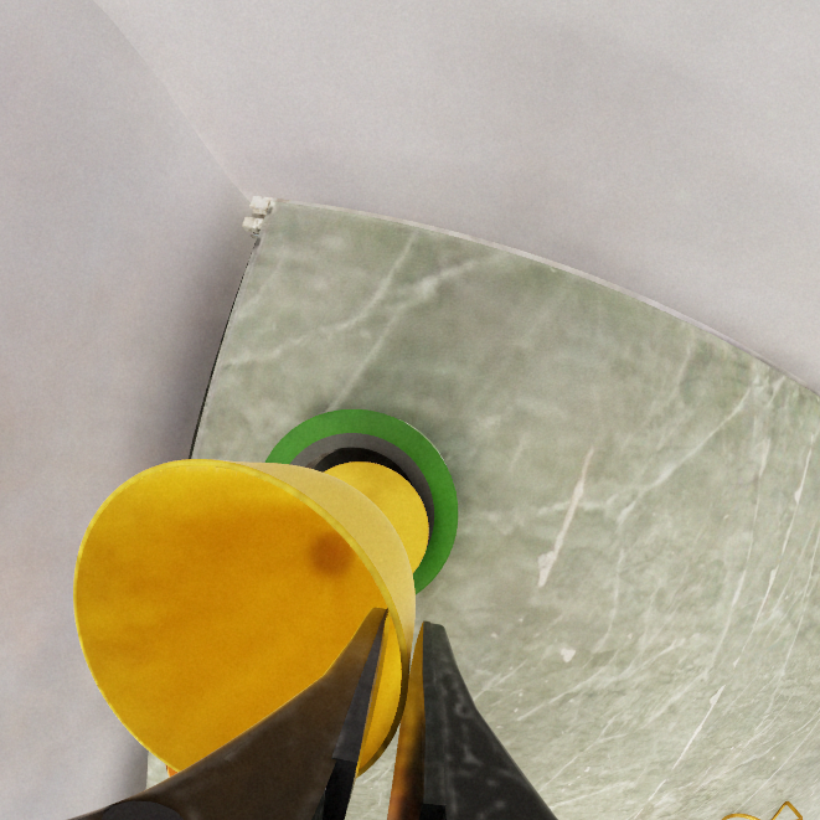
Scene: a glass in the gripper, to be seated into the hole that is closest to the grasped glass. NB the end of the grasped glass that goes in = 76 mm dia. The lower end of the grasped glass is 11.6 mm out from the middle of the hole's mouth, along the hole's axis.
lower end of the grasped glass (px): [360, 529]
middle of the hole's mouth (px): [352, 515]
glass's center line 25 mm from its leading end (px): [350, 538]
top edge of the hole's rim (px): [351, 447]
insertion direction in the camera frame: [0.15, -0.05, 0.99]
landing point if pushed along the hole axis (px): [363, 525]
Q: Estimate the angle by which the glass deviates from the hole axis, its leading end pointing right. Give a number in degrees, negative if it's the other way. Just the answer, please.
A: 2
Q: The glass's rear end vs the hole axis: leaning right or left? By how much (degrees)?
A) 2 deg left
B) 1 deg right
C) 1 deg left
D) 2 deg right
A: A
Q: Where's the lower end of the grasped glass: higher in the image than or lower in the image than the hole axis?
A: lower
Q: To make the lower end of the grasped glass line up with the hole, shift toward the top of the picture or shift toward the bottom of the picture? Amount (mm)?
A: 6.0 mm up
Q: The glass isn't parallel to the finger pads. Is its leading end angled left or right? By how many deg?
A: 3 deg right
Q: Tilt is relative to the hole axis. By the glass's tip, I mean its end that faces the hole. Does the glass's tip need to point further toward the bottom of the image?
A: No
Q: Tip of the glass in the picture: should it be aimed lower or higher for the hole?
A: higher
